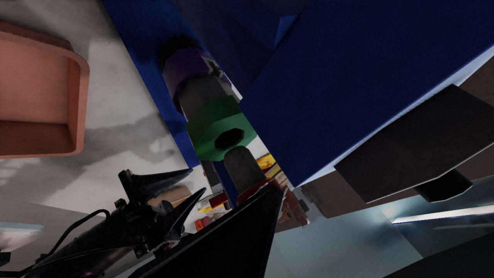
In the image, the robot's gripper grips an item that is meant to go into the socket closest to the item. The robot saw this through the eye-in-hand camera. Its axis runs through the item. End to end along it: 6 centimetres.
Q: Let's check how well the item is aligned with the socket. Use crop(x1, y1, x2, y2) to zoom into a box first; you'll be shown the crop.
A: crop(190, 110, 290, 210)
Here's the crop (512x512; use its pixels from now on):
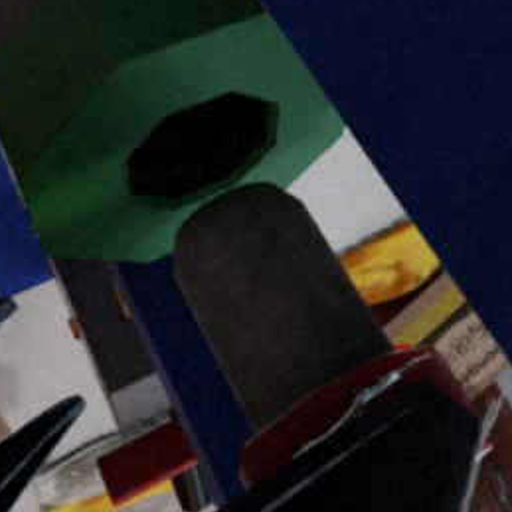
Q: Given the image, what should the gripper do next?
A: Shift the item 2.0 mm right and 2.4 mm to the near side. Then push it straight in.
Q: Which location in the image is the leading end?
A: (227, 219)
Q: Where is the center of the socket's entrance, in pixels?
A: (203, 152)
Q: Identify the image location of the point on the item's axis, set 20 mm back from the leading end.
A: (283, 317)
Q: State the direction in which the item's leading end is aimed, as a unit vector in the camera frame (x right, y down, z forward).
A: [-0.48, -0.75, 0.45]
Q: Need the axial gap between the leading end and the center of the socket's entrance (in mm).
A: 12.7
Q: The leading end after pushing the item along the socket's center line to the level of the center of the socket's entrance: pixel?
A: (196, 163)
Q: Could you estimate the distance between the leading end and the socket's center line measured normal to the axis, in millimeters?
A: 3.1
